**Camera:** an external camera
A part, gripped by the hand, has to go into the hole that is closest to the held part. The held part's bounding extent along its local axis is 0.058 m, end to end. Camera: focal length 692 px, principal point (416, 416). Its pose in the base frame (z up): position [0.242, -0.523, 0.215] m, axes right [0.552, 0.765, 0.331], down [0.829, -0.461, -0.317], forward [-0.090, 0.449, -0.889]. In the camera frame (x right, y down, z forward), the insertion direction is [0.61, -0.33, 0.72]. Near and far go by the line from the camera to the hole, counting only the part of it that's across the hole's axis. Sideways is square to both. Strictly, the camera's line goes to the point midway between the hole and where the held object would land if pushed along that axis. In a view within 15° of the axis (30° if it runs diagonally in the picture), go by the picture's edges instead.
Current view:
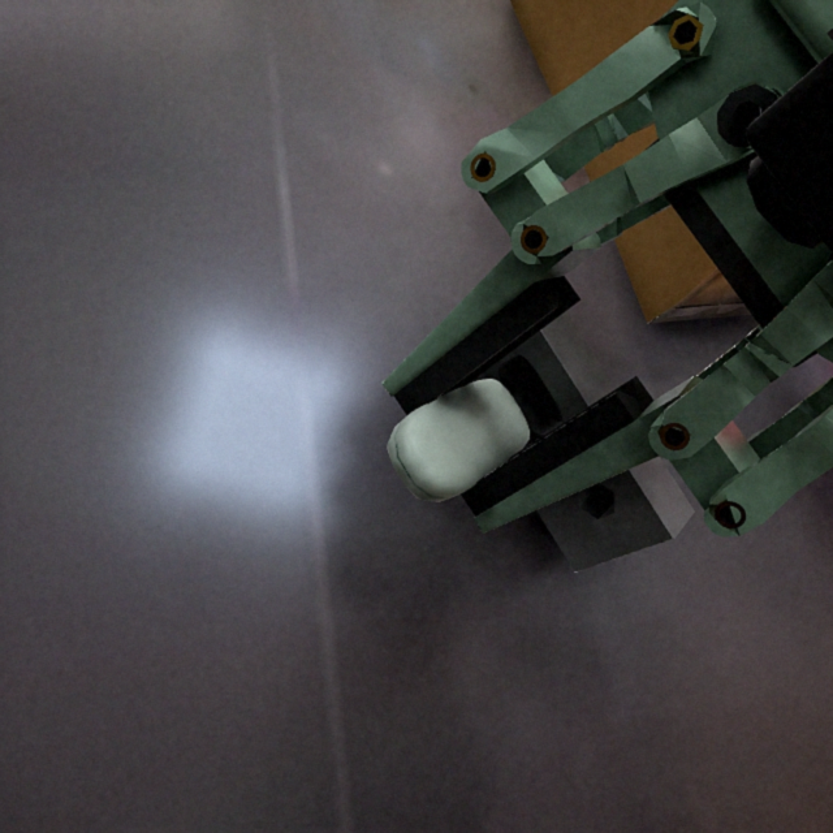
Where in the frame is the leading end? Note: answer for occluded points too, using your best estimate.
(513, 407)
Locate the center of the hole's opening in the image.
(529, 395)
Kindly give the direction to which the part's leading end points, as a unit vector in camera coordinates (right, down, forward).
[0.55, -0.27, 0.79]
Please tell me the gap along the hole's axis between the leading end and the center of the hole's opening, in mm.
3
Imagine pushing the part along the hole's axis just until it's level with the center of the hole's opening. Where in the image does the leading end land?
(518, 403)
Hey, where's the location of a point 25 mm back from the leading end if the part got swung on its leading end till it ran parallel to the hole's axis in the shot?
(467, 435)
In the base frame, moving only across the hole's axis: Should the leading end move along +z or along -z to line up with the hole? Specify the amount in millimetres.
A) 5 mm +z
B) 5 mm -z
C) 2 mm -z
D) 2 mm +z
A
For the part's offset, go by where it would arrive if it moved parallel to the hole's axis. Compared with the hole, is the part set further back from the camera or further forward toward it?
Further back
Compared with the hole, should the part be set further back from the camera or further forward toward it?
Further forward
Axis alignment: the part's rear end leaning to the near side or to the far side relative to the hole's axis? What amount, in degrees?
6° to the near side
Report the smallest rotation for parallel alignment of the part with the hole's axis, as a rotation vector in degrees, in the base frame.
[6, 0, 0]
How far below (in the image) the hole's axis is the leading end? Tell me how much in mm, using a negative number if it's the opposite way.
0
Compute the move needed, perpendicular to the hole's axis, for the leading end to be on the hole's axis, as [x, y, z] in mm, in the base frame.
[-0.3, 1.7, 4.9]
